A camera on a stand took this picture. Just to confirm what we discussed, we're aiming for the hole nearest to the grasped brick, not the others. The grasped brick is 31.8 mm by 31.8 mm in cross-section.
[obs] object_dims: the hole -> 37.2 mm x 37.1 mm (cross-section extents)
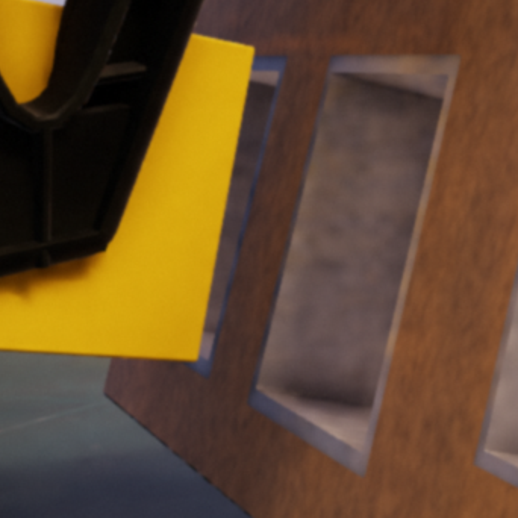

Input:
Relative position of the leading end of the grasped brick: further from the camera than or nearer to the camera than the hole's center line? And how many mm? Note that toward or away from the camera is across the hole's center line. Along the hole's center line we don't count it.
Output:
10 mm further

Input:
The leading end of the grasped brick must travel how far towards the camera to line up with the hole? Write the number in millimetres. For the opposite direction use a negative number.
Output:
+10

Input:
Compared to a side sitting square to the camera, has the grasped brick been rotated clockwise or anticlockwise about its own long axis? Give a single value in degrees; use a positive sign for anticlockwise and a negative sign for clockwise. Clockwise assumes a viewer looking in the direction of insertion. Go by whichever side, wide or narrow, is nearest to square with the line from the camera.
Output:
-1

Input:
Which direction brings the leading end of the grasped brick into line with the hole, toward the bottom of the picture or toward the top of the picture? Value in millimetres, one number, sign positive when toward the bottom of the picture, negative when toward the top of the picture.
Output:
+1

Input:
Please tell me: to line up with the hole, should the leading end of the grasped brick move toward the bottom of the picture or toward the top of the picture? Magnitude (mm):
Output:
1 mm down

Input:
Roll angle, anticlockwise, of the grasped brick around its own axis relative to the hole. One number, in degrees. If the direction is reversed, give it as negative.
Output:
+2

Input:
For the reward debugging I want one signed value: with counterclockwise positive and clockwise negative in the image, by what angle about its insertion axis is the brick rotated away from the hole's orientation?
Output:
2°

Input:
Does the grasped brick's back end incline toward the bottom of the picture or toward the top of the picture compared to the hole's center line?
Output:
down

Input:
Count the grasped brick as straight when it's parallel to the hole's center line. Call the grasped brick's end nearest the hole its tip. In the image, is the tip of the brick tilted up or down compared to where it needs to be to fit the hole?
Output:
up

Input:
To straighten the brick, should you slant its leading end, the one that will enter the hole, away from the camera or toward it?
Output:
toward
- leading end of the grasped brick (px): (146, 190)
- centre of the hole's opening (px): (345, 243)
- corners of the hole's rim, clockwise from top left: (332, 72), (449, 74), (362, 452), (255, 389)
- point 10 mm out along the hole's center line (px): (254, 225)
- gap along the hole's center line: 19 mm
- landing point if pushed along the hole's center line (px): (318, 223)
